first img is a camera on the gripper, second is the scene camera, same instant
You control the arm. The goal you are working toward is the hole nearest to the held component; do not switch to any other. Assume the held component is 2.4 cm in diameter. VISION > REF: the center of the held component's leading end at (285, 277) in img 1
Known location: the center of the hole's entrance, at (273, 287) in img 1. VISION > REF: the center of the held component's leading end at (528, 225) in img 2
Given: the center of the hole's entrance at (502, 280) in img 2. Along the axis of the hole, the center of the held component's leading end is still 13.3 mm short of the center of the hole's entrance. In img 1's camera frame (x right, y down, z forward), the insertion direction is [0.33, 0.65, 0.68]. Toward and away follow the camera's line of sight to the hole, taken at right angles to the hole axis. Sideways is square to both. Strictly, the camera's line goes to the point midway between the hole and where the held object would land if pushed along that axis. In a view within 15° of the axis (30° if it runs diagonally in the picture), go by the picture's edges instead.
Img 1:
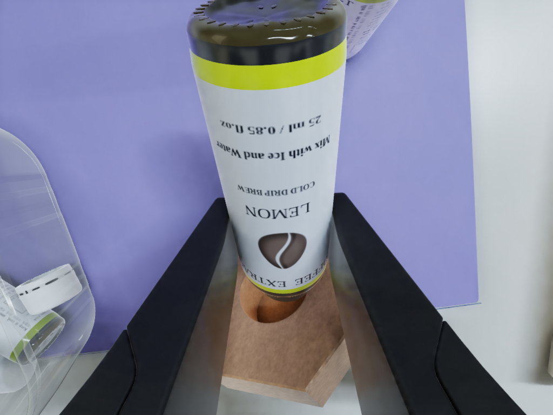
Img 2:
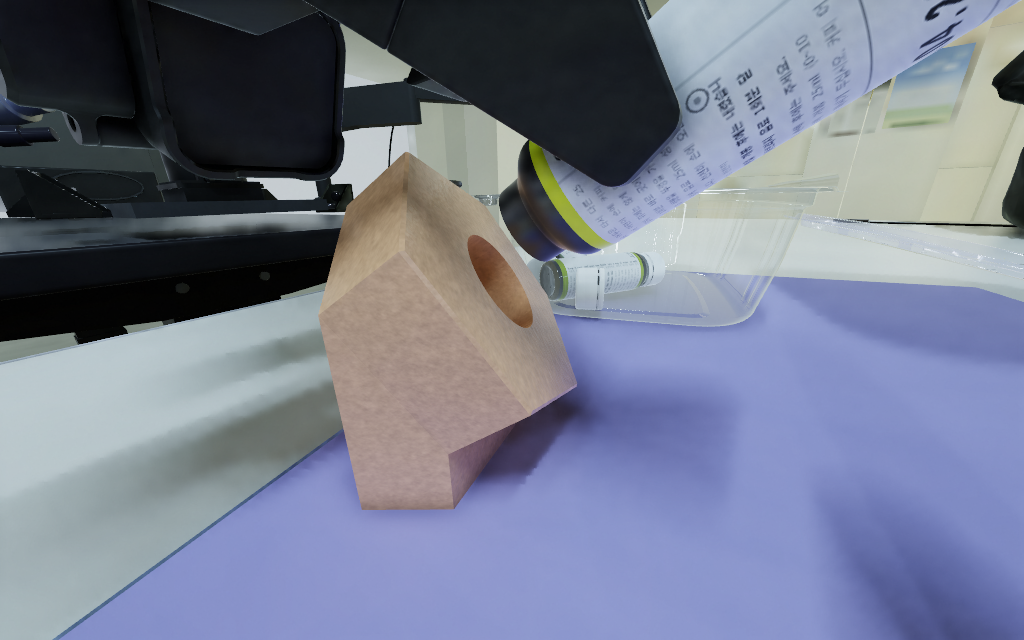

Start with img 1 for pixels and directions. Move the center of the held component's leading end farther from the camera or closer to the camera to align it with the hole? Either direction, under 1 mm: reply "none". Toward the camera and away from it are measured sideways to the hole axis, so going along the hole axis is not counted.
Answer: Farther
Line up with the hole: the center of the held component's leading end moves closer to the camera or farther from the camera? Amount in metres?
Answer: Farther, 0.0090 m
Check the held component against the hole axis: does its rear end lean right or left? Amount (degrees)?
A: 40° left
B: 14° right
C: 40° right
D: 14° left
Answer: B
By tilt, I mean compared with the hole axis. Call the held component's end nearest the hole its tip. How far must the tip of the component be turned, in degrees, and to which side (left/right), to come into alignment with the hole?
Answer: 14 degrees, right
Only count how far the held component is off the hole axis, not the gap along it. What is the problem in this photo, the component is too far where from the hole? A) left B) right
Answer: B
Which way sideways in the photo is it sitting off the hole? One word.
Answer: right
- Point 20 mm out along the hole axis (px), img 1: (250, 255)
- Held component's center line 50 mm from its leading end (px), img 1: (274, 129)
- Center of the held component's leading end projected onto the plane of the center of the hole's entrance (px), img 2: (476, 261)
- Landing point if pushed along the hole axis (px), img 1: (298, 297)
